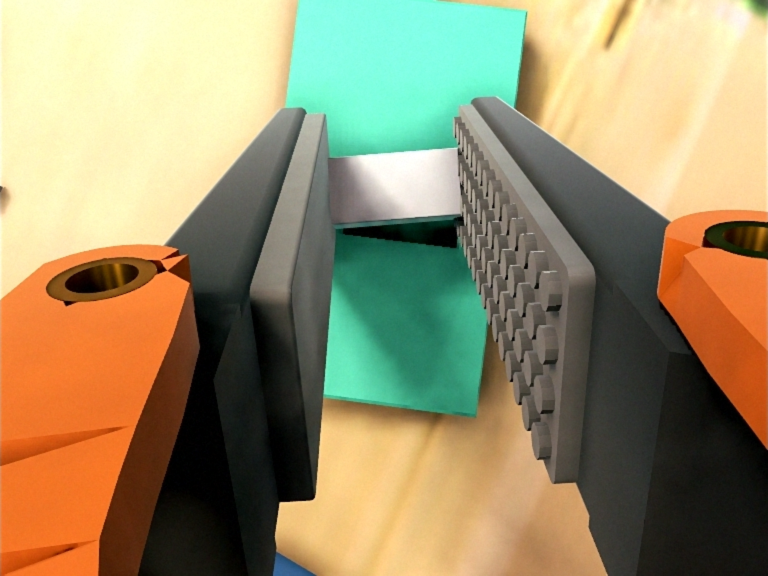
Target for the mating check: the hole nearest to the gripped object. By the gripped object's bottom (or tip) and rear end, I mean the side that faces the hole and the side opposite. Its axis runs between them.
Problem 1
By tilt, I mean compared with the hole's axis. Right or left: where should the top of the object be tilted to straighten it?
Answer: left
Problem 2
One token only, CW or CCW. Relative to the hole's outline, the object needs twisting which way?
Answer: CW
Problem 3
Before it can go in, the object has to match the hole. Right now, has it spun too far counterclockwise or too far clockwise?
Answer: counterclockwise
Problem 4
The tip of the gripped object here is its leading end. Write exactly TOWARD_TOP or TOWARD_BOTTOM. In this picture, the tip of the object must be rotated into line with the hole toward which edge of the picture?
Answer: TOWARD_BOTTOM
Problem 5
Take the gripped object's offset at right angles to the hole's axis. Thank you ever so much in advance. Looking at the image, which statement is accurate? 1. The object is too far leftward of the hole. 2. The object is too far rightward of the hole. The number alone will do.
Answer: 1
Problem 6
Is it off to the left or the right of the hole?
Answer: left
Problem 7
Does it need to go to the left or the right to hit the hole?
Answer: right
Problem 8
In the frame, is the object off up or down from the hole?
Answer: up
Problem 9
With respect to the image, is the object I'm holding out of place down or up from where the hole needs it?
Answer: up
